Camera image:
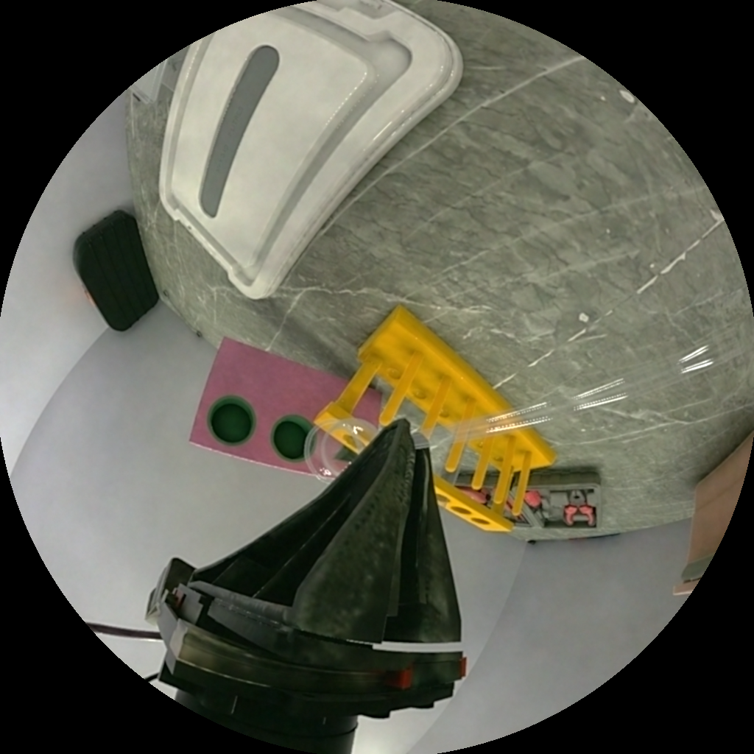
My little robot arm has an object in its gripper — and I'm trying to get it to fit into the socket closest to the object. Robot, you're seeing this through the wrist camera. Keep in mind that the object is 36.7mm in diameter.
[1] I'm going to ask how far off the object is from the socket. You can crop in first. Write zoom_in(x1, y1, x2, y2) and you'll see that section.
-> zoom_in(180, 220, 580, 620)
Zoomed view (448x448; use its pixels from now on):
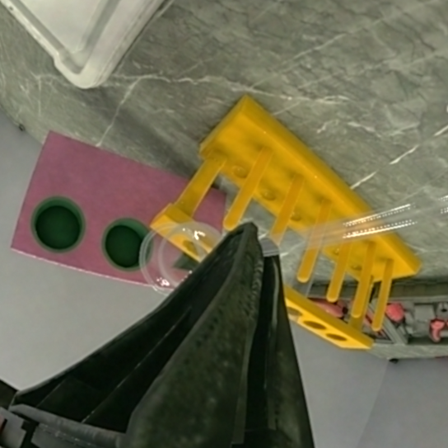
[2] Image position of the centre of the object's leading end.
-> (173,259)
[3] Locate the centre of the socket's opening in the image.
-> (128,244)
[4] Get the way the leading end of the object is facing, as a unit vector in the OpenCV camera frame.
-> [-0.63, 0.29, 0.72]
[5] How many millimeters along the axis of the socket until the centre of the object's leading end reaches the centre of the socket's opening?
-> Hard to tell from this far: probably 100 to 126 mm. A closer look would settle it.
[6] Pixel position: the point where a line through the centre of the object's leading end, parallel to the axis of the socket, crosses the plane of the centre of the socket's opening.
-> (122,264)
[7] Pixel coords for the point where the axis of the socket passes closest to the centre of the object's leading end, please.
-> (181,226)
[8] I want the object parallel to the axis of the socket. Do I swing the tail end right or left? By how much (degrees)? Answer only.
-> 7° left
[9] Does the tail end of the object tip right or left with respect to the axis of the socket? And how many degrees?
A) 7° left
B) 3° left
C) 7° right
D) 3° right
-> C
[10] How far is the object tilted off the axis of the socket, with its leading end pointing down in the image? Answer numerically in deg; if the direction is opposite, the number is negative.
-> 1
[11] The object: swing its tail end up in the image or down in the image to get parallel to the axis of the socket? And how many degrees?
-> 1° down
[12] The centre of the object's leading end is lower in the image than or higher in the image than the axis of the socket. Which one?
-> Lower
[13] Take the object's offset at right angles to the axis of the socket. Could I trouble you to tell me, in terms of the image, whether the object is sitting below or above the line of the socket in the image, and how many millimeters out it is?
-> Below, 17.4 mm
